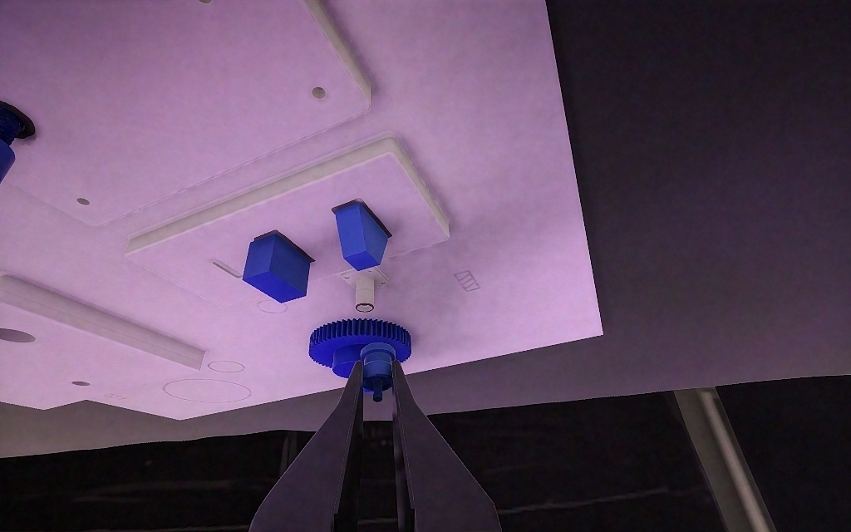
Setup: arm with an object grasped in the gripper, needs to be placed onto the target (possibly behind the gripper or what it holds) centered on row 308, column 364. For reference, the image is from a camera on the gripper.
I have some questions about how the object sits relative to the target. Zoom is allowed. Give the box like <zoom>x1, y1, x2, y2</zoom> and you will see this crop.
<zoom>300, 270, 460, 430</zoom>
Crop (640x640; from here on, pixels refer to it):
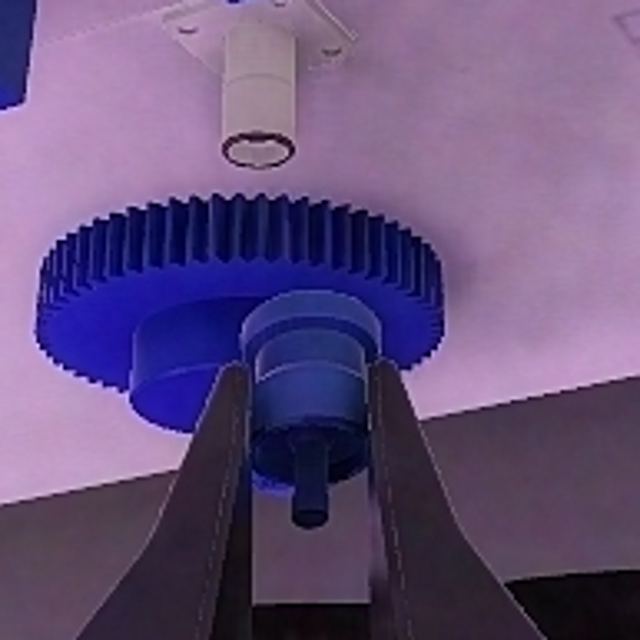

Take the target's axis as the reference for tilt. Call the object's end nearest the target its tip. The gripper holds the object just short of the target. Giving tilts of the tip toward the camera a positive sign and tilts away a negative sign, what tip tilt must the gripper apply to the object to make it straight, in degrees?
+13°

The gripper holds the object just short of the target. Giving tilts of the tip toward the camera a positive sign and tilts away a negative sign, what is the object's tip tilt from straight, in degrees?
-13°

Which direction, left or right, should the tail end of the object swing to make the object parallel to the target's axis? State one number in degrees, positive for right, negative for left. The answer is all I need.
0
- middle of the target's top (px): (258, 153)
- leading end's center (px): (311, 328)
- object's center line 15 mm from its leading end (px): (310, 453)
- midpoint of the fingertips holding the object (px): (317, 409)
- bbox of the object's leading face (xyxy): [241, 287, 379, 366]
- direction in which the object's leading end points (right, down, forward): [-0.08, -0.70, 0.71]
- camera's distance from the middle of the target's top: 19.4 cm
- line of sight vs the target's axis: 63 degrees
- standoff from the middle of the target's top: 21.3 mm
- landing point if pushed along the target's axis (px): (311, 150)
